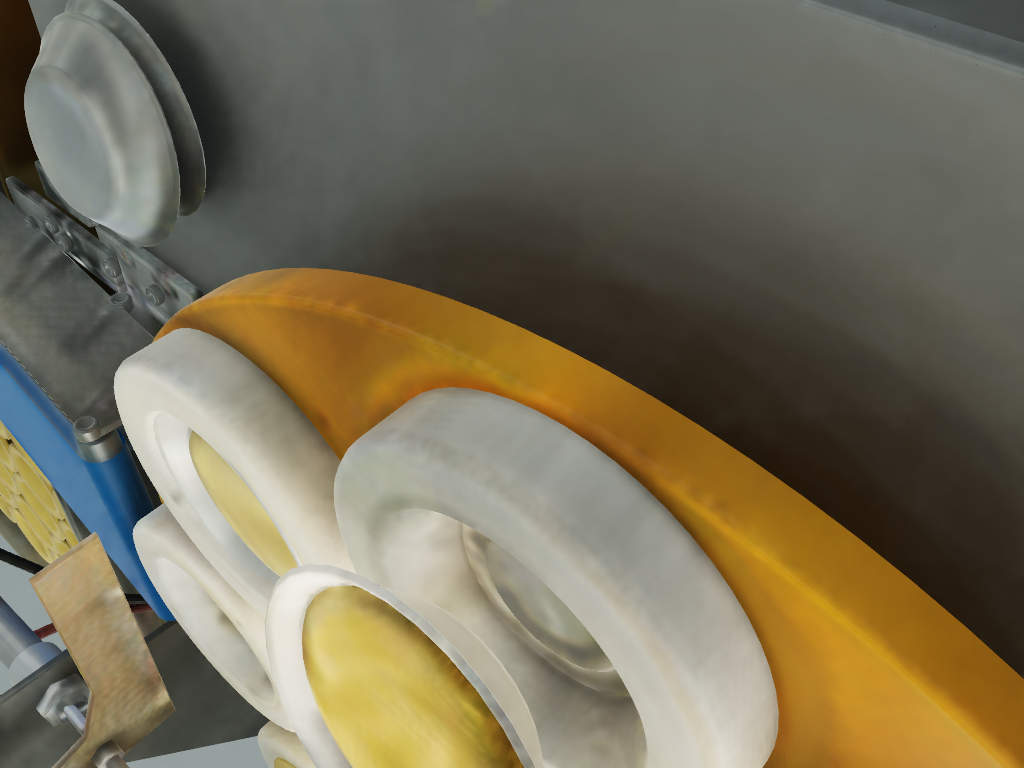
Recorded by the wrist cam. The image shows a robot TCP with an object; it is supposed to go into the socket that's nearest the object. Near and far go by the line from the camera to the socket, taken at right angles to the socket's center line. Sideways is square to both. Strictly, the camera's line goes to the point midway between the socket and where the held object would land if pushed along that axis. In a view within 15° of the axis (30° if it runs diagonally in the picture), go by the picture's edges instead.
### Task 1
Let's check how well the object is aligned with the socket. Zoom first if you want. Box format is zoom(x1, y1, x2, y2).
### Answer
zoom(360, 308, 820, 768)
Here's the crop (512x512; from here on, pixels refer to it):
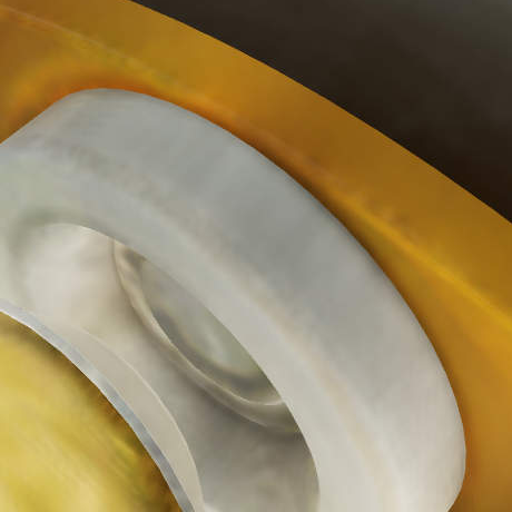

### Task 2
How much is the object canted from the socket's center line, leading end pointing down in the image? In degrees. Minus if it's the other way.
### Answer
+3

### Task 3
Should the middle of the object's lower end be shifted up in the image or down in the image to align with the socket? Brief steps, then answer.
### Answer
Leading end at [98, 434], socket at [161, 382]
Gap along the axis ≈ 15.3 mm
Pushed straight in, it lands at [156, 376]
Its miss has a component of 7.5 px up in the image
Scale that way ≈ 5.57 px/mm
Offset = 7.5 / 5.57 = 1.3 mm
So: Down

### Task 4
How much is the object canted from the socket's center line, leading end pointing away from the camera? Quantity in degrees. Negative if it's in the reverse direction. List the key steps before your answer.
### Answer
If it were straight, the object would be seen about 72° from end-on
It's seen about 62° from end-on
Its back end leans 72 - 62 = 10° towards the camera, so its leading end points away from the camera
So: +10

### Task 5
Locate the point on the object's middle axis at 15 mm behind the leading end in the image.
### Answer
[36, 488]

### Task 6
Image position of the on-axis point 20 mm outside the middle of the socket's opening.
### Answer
[83, 459]

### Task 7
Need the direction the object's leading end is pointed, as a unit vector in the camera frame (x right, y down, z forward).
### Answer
[0.64, -0.38, 0.67]

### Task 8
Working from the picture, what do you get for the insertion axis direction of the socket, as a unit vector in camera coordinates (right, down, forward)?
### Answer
[0.67, -0.52, 0.54]
